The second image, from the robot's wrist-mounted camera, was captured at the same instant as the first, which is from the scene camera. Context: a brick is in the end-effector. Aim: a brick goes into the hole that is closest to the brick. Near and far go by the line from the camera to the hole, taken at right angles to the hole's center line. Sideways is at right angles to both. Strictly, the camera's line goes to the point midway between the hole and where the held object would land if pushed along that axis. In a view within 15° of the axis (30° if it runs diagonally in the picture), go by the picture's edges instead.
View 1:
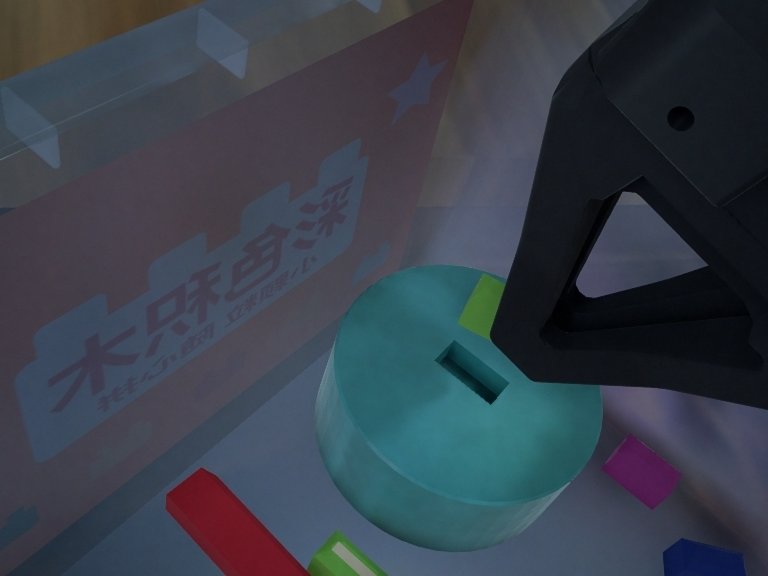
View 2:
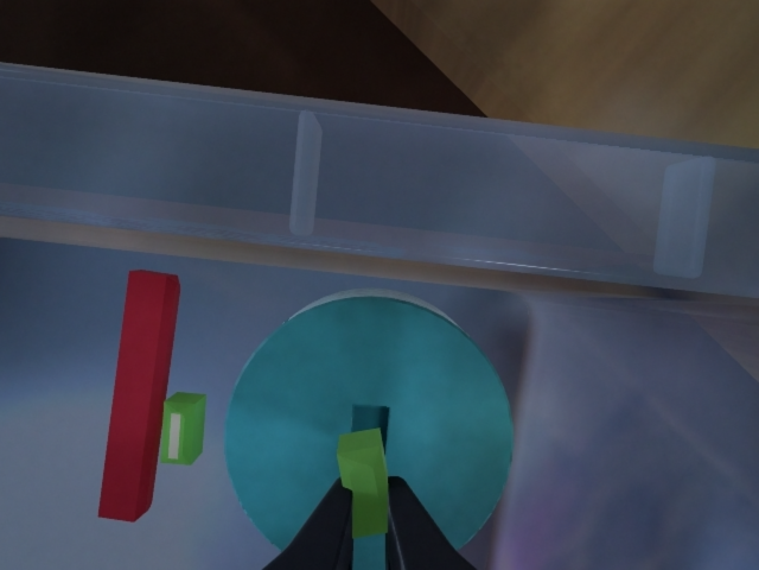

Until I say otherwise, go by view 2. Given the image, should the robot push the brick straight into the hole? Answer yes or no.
No. Twist the brick 14.6° clockwise, as seen from its back end. Then guide it straight in.
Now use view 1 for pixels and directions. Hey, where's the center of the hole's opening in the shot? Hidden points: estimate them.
(472, 371)
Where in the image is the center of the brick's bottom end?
(495, 328)
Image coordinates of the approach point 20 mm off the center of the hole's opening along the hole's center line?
(500, 323)
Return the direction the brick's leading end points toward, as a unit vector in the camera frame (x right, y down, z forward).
[-0.25, 0.60, 0.76]
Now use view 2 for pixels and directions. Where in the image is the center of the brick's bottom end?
(366, 470)
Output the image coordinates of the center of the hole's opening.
(368, 441)
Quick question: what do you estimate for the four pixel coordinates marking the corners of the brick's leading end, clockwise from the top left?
(339, 434), (379, 427), (393, 505), (354, 512)
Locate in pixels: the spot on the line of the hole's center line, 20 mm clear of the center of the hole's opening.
(367, 476)
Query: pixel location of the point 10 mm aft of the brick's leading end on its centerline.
(366, 493)
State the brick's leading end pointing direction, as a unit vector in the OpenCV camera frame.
[-0.01, -0.09, 1.00]
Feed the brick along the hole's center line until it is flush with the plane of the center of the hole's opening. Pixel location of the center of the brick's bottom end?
(368, 440)
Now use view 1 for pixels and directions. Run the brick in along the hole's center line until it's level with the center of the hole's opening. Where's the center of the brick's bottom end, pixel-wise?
(470, 370)
